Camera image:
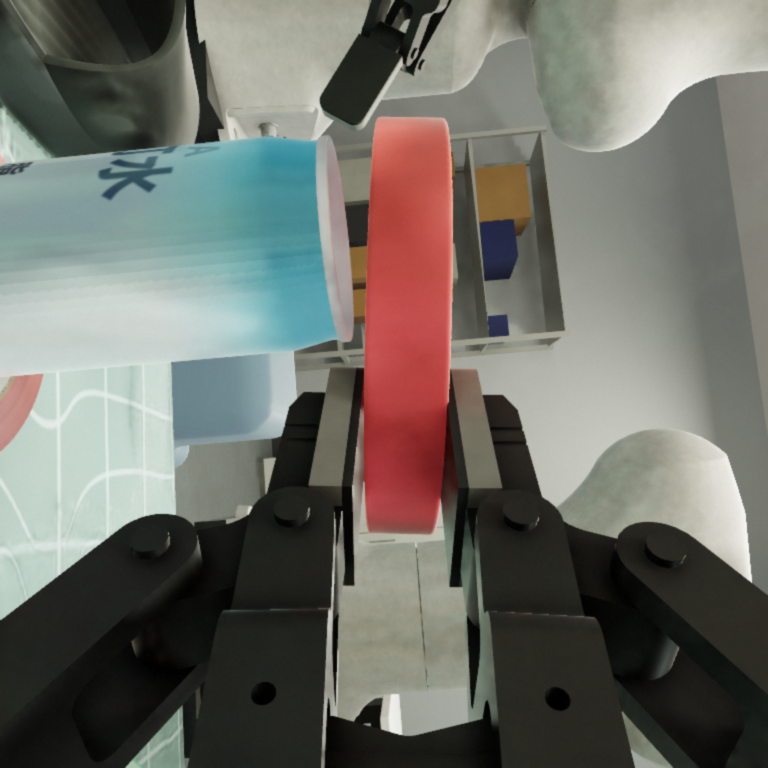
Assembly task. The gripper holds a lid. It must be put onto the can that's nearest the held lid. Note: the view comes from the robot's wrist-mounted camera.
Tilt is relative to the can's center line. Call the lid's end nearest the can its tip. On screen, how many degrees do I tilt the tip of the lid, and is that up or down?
6.4°, down
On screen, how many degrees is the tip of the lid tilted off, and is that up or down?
6.4°, up
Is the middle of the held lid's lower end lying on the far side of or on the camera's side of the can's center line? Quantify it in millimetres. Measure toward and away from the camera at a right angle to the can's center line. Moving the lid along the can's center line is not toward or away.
Unclear from this view: probably between 13 mm to the camera's side and 3 mm to the camera's side. I'd look again from closer, or from another side.
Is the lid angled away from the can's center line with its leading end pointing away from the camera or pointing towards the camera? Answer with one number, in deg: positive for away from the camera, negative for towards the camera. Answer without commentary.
-0.1
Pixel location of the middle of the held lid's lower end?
(374, 329)
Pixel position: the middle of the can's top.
(341, 241)
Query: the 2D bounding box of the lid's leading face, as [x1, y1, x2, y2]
[363, 117, 381, 533]
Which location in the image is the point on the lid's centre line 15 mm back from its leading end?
(436, 331)
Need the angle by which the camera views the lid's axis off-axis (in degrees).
88.0°
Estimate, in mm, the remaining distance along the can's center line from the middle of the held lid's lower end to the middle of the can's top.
6 mm
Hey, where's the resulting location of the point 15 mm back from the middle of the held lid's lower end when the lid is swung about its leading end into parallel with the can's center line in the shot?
(435, 324)
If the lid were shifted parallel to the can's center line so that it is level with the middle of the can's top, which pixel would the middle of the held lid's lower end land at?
(349, 332)
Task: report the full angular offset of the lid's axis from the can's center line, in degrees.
6.4°
